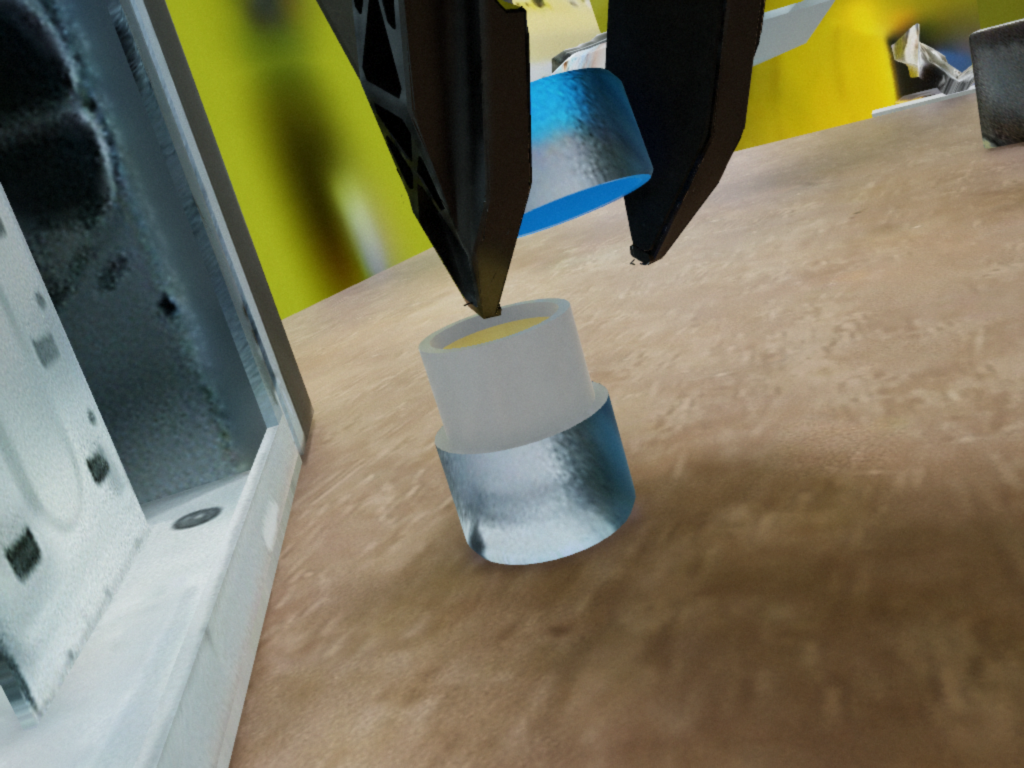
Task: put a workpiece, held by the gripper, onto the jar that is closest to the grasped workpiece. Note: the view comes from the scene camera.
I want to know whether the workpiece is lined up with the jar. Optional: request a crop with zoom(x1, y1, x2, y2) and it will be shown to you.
zoom(400, 0, 1010, 610)
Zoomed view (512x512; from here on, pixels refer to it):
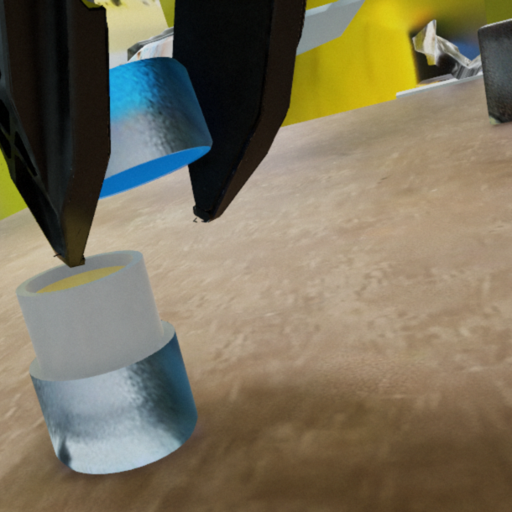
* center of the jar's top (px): (78,272)
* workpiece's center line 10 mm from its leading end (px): (121,131)
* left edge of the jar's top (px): (14,290)
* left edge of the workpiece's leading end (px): (62,205)
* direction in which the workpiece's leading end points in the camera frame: [0.34, 0.94, 0.02]
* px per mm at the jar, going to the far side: 1.1
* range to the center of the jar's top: 16.1 cm
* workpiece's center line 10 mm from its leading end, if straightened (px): (125,129)
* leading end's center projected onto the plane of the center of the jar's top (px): (155,242)

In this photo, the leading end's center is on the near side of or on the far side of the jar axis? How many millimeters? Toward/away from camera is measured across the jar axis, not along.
7.6 mm to the far side

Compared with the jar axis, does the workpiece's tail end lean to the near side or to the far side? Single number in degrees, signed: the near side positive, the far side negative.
-15

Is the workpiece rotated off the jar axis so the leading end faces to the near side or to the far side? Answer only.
near side

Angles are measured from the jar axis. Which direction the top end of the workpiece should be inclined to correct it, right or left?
It should be inclined to the right.

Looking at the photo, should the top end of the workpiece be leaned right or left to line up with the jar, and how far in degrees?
Right, 4°

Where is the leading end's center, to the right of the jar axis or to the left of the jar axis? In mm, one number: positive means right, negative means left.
17.0

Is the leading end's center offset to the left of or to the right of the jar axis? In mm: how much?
17.0 mm right
